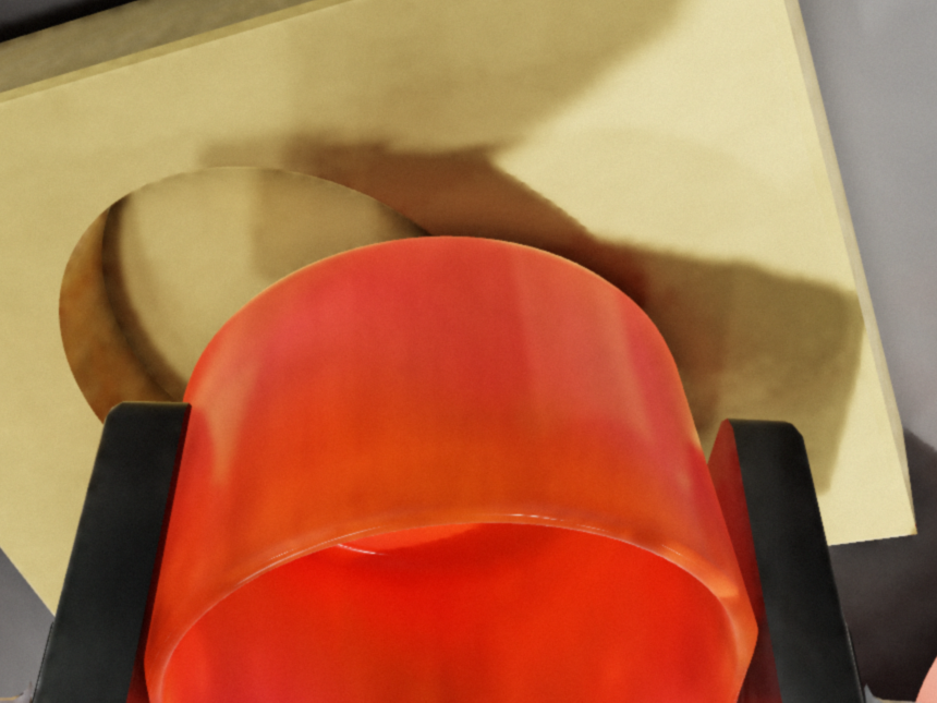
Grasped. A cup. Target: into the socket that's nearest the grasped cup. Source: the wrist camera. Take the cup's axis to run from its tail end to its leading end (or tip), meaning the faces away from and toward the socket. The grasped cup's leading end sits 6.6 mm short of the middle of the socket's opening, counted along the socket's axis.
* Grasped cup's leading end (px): x=434, y=409
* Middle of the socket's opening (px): x=287, y=371
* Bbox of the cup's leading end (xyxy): [192, 225, 666, 553]
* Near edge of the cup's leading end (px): x=513, y=232
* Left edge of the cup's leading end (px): x=195, y=370
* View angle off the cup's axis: 47°
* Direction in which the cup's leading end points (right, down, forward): [-0.10, -0.66, 0.74]
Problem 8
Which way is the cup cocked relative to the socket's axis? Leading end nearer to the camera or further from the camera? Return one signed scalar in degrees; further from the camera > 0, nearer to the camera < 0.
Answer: -1
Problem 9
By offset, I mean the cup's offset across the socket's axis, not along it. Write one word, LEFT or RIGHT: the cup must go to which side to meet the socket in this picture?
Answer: LEFT
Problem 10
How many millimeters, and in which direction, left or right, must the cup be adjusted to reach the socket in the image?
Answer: 16 mm, left
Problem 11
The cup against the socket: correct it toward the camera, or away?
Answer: away
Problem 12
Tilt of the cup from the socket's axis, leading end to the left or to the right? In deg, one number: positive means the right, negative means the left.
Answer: -16
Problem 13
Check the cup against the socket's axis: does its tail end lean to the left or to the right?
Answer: Right
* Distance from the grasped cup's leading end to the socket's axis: 18 mm
